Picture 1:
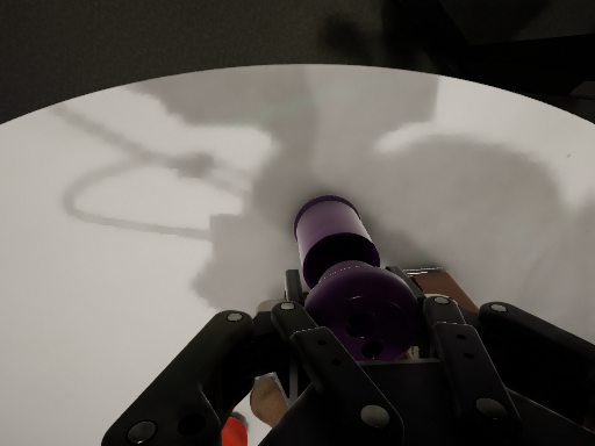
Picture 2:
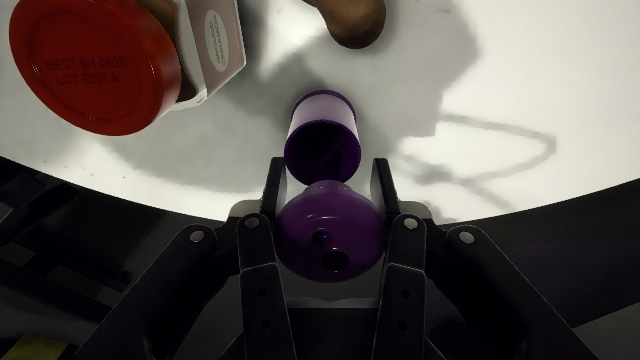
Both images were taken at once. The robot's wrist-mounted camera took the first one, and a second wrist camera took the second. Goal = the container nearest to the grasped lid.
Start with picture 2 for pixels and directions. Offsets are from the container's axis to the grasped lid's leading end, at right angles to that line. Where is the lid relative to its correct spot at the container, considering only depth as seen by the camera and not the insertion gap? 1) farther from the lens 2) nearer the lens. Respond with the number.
1
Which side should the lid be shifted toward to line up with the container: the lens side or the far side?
the lens side
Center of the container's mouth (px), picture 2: [322, 156]
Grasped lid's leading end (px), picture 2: [328, 206]
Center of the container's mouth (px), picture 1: [341, 267]
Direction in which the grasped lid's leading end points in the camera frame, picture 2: [0.00, -0.53, 0.85]
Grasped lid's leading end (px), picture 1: [349, 288]
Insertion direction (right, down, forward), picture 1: [-0.07, -0.41, 0.91]
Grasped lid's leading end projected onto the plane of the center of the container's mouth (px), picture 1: [336, 252]
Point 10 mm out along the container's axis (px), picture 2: [322, 165]
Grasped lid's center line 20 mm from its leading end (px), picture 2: [329, 234]
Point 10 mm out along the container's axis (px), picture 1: [345, 277]
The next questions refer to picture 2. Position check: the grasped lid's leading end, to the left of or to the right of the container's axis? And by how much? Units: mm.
3 mm right
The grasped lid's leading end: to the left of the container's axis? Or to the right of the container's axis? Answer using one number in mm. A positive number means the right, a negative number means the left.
+3
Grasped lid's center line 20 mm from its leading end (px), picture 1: [359, 318]
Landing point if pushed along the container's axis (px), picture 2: [328, 171]
